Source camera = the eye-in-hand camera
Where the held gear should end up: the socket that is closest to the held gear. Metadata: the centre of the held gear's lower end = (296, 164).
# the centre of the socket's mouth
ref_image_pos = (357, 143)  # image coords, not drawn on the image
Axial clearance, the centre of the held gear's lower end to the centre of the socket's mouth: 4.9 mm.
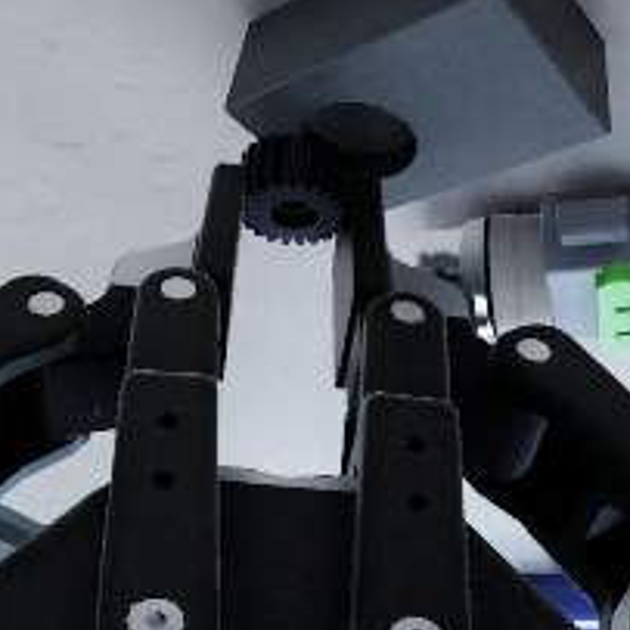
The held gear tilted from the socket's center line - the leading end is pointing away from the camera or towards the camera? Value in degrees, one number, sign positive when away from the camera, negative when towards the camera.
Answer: 0
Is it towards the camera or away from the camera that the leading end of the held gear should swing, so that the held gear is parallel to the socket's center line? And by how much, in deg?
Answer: 0°
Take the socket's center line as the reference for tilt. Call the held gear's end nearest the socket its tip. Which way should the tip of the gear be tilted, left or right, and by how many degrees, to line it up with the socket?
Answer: Right, 6 degrees
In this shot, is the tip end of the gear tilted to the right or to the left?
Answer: It's tilted to the left.
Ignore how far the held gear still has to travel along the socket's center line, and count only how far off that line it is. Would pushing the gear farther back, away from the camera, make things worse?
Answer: Yes
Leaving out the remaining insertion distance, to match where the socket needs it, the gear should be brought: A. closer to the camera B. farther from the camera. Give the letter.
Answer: A
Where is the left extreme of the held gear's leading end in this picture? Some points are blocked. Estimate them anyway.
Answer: (240, 158)
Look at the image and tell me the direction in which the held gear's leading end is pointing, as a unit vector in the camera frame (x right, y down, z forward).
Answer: [0.01, -0.78, 0.63]
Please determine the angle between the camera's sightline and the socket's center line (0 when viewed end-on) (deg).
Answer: 51°
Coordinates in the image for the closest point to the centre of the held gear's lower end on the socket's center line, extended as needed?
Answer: (354, 163)
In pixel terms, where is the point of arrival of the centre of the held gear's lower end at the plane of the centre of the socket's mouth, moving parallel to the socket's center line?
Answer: (300, 145)
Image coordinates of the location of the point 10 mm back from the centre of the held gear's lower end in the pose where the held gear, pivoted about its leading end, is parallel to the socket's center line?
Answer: (287, 206)
